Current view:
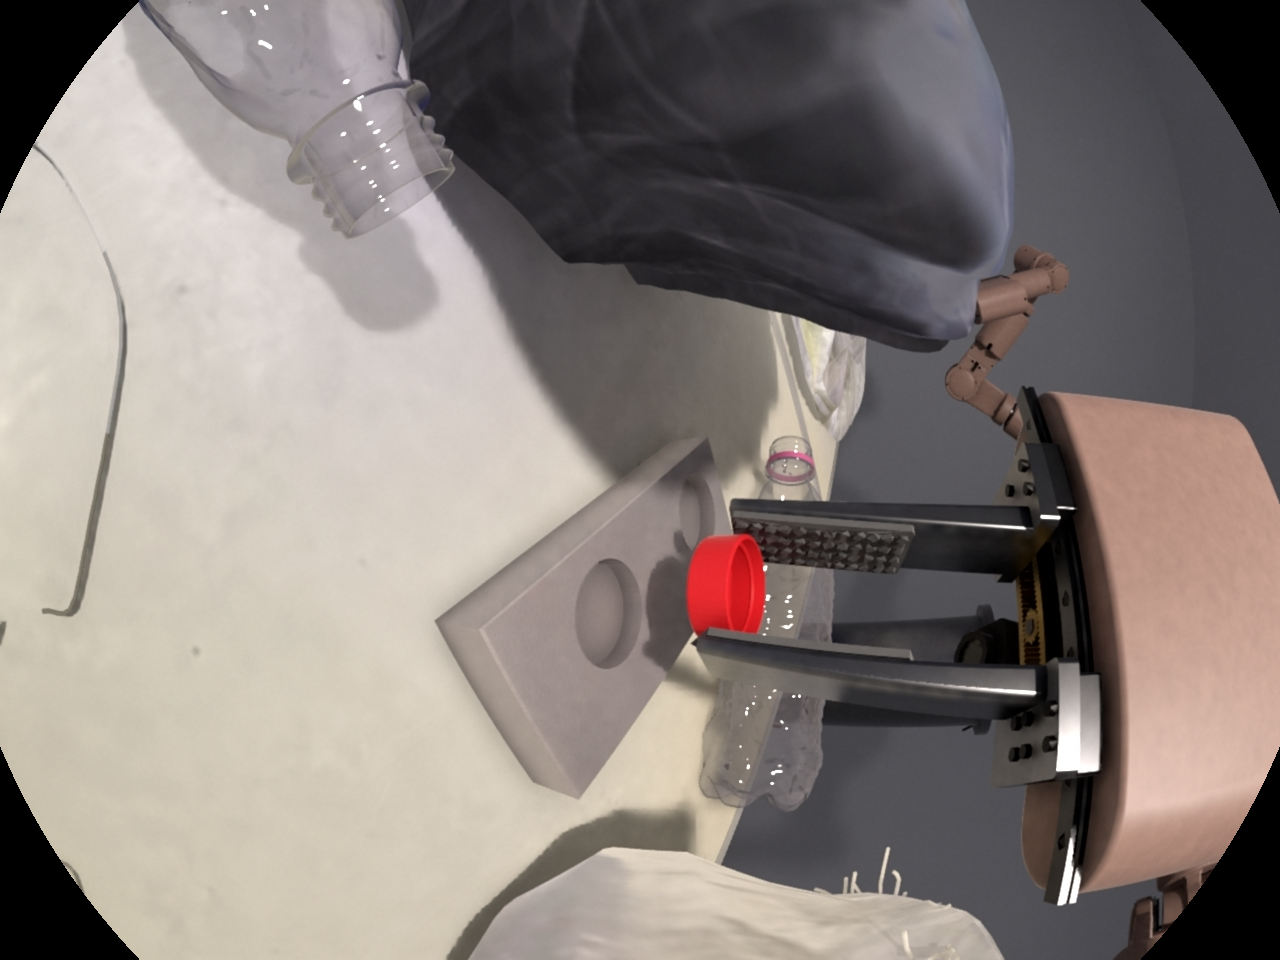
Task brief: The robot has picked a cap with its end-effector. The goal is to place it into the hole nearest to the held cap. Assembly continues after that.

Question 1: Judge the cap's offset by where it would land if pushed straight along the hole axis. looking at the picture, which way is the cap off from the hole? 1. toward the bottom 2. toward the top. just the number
2

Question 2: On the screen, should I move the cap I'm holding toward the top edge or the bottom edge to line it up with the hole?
bottom

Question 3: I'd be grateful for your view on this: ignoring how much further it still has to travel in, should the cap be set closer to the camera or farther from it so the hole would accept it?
closer

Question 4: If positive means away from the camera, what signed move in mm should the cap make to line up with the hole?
-14 mm
